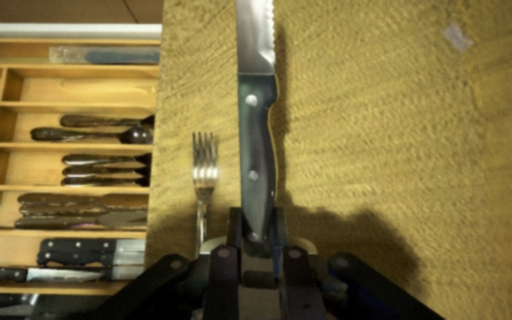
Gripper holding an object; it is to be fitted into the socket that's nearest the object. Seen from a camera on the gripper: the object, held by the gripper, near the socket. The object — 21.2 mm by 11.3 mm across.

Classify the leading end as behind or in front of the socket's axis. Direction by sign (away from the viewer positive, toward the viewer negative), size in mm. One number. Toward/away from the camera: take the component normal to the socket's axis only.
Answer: -6.9

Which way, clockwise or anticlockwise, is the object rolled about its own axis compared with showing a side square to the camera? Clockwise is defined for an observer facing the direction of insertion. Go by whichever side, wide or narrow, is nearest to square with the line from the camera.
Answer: Clockwise

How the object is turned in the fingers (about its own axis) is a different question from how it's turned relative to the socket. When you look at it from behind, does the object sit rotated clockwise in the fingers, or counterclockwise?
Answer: clockwise

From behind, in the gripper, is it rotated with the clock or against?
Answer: with

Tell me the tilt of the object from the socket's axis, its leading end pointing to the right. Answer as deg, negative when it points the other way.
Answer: -1

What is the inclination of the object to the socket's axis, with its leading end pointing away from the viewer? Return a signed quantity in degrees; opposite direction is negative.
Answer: 1

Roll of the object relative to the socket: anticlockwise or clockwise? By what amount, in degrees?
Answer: 2 deg clockwise

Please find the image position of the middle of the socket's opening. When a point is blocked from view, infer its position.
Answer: (260, 279)

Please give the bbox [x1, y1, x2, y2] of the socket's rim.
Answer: [239, 269, 280, 290]

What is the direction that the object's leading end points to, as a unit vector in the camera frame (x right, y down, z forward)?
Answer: [0.01, 0.92, 0.39]

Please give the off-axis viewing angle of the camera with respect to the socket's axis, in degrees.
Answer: 45

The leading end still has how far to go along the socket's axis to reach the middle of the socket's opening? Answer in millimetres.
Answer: 27.0 mm

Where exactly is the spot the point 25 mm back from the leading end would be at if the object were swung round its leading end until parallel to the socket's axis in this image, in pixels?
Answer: (260, 219)

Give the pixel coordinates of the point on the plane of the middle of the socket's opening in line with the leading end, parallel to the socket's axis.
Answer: (262, 287)

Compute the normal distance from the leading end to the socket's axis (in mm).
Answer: 6.9
